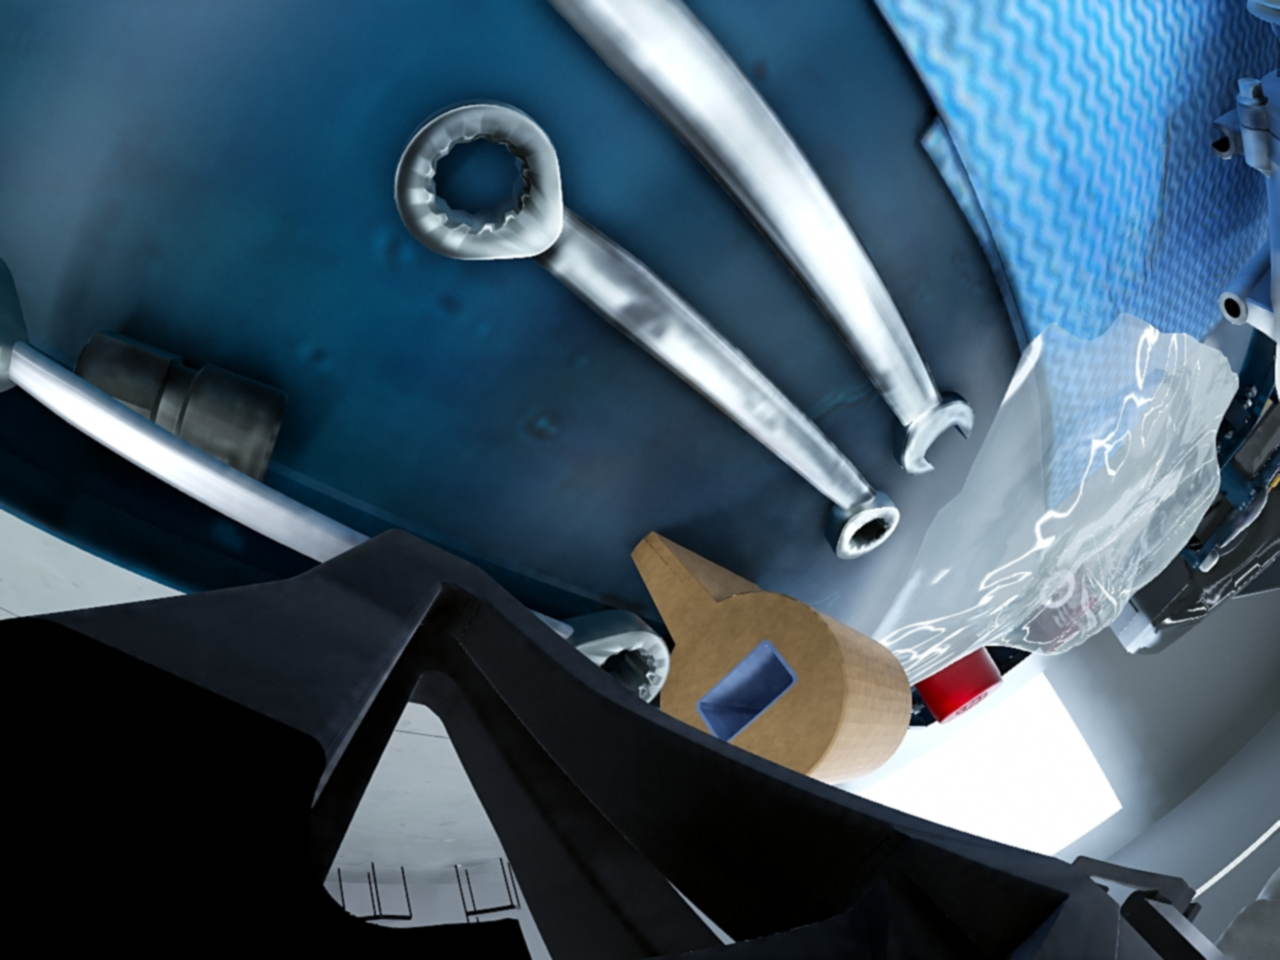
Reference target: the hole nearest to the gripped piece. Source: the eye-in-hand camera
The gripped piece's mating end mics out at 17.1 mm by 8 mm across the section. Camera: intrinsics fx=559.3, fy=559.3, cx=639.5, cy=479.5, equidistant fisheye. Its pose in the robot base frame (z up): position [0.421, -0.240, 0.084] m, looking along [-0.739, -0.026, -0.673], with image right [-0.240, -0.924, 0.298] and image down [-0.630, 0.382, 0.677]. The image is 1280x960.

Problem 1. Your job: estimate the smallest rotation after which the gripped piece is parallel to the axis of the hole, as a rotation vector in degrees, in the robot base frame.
[4, -7, -4]
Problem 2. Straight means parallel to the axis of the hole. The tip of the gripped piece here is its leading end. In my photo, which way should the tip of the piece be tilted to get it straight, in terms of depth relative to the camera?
Away from the camera
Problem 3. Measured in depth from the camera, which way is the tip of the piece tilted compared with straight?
Toward the camera
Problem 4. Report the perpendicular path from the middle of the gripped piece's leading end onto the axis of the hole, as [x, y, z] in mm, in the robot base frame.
[1.7, -3.3, 2.8]
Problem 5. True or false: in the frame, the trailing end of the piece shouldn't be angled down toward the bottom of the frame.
False
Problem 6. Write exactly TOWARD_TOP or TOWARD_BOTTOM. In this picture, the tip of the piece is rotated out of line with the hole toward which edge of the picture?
TOWARD_BOTTOM
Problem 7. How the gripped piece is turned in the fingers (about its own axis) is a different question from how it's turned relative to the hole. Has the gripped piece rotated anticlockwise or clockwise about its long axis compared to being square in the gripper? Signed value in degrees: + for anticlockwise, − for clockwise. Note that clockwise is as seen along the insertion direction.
7
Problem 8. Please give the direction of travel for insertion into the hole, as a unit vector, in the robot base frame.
[-0.89, -0.46, 0.00]
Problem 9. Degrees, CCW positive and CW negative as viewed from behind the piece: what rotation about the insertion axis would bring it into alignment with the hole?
-16°
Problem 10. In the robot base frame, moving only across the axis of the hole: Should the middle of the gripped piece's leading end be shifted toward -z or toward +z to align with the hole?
+z
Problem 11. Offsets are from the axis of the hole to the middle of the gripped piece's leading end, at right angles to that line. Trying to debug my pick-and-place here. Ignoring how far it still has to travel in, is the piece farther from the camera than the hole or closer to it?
Farther
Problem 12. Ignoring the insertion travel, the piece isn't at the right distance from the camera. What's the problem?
It's too far from the camera.
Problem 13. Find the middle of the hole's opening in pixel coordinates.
(744, 693)
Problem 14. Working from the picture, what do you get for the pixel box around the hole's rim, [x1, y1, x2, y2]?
[697, 641, 795, 744]
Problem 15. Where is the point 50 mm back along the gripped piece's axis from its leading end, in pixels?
(367, 571)
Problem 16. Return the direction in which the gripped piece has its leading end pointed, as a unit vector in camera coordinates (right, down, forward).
[0.72, 0.44, 0.54]
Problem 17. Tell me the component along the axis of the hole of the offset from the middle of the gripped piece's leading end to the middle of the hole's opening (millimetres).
24.1 mm
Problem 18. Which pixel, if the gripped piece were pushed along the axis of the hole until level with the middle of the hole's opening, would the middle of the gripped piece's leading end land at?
(724, 690)
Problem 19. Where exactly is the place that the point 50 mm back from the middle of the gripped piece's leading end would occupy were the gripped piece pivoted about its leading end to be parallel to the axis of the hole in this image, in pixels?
(374, 604)
